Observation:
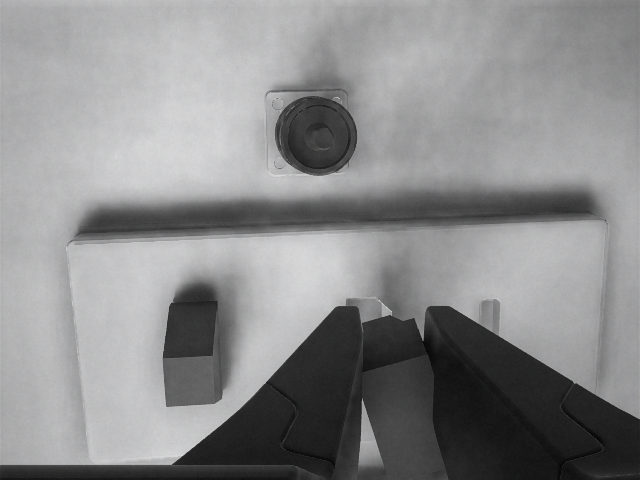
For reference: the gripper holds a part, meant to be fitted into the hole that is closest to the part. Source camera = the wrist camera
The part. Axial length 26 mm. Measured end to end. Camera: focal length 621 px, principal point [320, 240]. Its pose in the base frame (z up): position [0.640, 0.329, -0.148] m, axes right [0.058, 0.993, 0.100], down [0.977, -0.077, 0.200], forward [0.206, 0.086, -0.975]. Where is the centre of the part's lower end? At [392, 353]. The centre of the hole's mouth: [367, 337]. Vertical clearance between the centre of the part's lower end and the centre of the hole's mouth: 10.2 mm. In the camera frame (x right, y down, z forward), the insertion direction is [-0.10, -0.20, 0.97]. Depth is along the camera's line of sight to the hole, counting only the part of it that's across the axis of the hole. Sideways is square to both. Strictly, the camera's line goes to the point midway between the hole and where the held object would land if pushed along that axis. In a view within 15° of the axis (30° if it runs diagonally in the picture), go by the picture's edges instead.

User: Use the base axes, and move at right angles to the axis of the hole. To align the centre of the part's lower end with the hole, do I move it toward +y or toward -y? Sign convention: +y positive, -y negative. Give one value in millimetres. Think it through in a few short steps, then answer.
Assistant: Move to the right ≈ -2.9 mm, along [-0.41, 0.91, 0.00]
Move away from the viewer ≈ -1.3 mm, along [0.91, 0.41, 0.00]
y: -2.9 × 0.91 + -1.3 × 0.41 = -3.2 mm
=> -3.2

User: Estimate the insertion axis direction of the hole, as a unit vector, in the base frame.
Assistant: [0.00, 0.00, -1.00]

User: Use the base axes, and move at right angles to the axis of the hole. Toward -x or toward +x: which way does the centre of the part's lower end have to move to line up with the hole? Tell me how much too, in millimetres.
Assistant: 0.0 mm

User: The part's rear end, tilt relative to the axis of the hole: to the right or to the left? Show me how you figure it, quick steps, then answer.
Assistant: Leading end at [392, 353]
20 mm back along its center line: [403, 402]
If it were straight, that would be at [416, 397]
The difference has a component of 13.6 px to the left
At about 5.77 px/mm, that's 13.6 / 5.77 = 2.4 mm
Its rear end leans asin(2.4 / 20) = 7° that way, so its leading end points to the right
=> left

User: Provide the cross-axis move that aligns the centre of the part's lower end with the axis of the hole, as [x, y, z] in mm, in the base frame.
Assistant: [0.0, -3.2, 0.0]
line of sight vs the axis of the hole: 23°
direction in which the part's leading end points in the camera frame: [0.01, -0.24, 0.97]
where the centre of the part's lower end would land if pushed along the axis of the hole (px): [382, 336]
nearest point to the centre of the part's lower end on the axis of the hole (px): [376, 355]
